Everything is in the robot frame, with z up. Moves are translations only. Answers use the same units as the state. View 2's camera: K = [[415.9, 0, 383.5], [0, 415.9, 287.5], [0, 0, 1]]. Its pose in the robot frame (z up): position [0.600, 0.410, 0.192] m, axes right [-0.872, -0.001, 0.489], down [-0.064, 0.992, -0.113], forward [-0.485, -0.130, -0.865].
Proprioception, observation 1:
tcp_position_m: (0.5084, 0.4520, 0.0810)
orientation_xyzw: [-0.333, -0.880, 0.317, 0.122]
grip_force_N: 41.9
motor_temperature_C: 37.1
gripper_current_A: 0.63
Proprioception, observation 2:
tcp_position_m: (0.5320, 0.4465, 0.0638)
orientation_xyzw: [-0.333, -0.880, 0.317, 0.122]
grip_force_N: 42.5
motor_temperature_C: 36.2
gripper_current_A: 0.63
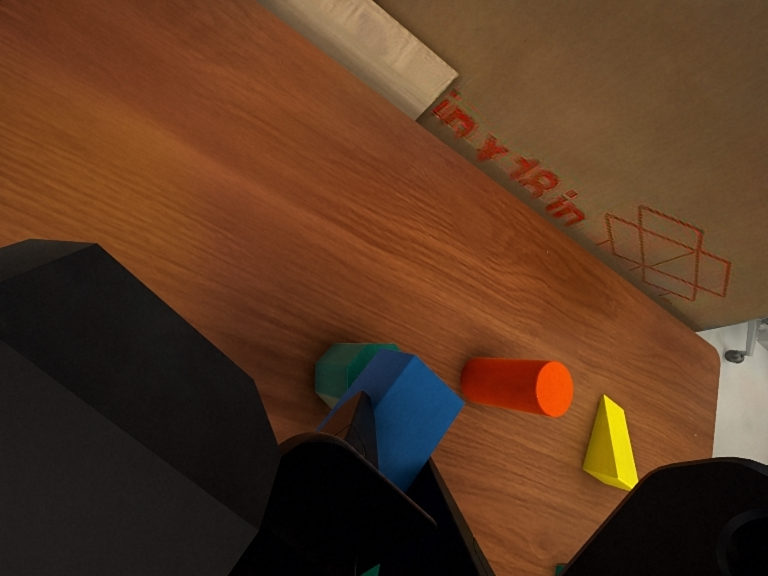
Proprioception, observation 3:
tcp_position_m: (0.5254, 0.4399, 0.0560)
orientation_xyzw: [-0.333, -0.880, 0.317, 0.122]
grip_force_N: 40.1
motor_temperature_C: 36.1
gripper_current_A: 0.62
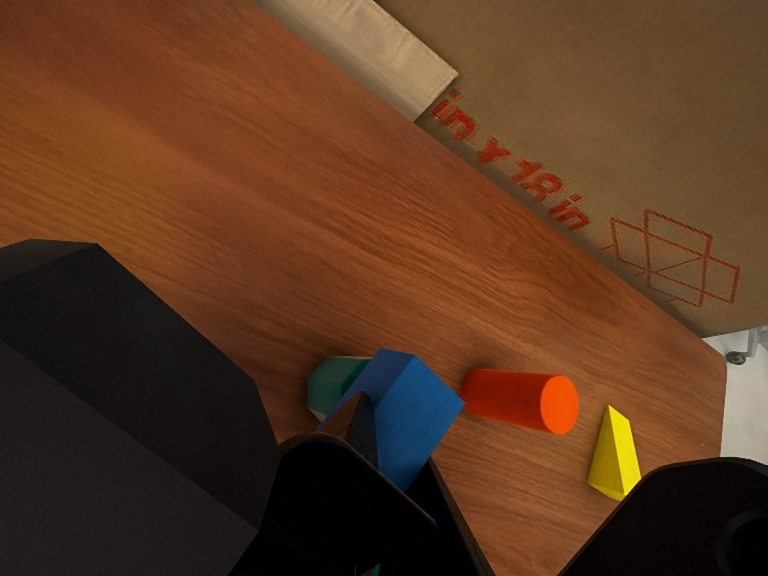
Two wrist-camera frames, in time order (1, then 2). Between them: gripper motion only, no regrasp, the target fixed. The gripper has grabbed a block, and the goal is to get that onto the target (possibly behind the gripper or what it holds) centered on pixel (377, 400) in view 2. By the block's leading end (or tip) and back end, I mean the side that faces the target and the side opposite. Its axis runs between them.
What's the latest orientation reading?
[-0.333, -0.880, 0.317, 0.122]
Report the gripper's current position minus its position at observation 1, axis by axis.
(0.0170, -0.0121, -0.0250)
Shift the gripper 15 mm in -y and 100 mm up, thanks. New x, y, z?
(0.5254, 0.4249, 0.1560)
